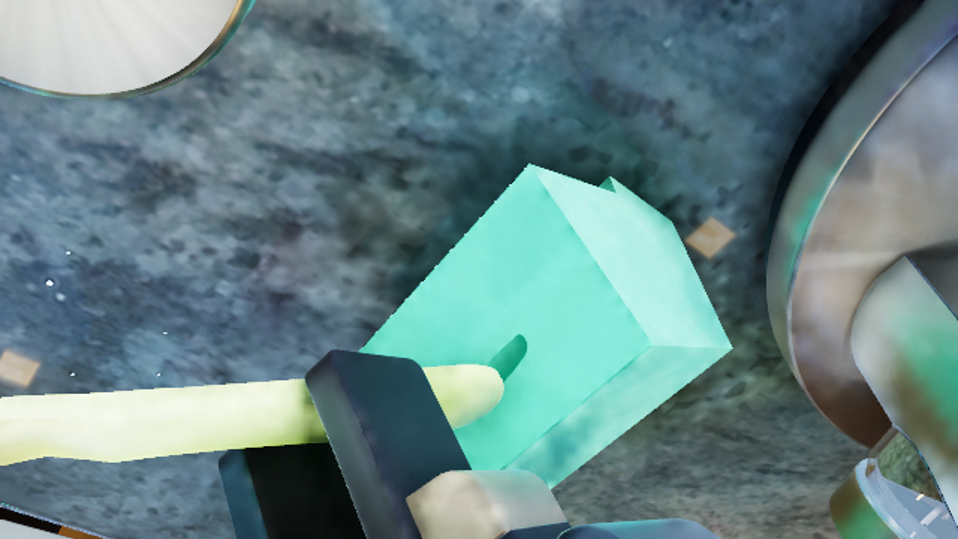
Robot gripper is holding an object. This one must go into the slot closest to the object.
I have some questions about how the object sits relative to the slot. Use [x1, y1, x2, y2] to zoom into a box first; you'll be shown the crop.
[100, 19, 620, 539]
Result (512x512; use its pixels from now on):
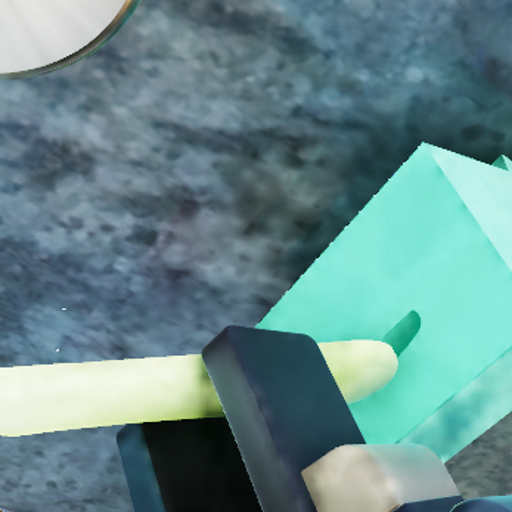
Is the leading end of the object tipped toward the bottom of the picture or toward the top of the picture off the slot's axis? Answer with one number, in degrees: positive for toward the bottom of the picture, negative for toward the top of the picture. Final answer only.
-1
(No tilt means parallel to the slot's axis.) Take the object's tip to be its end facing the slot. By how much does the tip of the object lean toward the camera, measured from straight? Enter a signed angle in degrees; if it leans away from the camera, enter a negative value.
-4°
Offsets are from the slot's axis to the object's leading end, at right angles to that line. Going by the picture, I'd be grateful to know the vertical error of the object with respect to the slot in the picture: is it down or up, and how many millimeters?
Down, 5.9 mm
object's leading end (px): (382, 375)
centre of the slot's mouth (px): (388, 348)
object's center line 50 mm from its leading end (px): (208, 392)
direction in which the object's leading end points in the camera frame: [0.60, 0.08, 0.79]
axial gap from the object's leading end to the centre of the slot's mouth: 2.9 mm
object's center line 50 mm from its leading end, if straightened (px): (195, 385)
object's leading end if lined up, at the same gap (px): (380, 348)
